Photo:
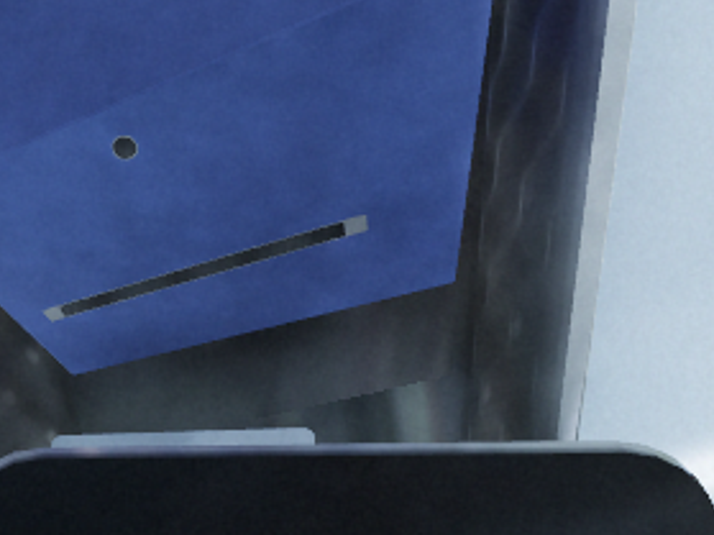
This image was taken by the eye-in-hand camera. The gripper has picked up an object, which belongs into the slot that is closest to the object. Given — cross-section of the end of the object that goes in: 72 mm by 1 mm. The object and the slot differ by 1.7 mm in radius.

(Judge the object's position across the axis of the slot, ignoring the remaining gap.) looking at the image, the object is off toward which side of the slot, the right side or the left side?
the left side

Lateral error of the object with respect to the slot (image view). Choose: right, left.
Left

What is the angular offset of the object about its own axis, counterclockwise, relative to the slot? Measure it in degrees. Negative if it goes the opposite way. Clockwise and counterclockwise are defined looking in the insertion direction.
-19

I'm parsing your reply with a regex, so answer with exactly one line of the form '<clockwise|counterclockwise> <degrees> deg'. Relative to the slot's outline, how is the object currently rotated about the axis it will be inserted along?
clockwise 19 deg

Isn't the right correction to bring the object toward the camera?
Yes

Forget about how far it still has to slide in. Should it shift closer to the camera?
Yes
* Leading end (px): (181, 432)
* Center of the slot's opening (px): (189, 274)
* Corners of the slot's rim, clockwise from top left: (56, 307), (343, 221), (345, 235), (65, 316)
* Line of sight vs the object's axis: 66 deg
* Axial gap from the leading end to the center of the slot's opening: 34.5 mm
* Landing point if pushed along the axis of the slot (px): (180, 303)
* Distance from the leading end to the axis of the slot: 10.9 mm
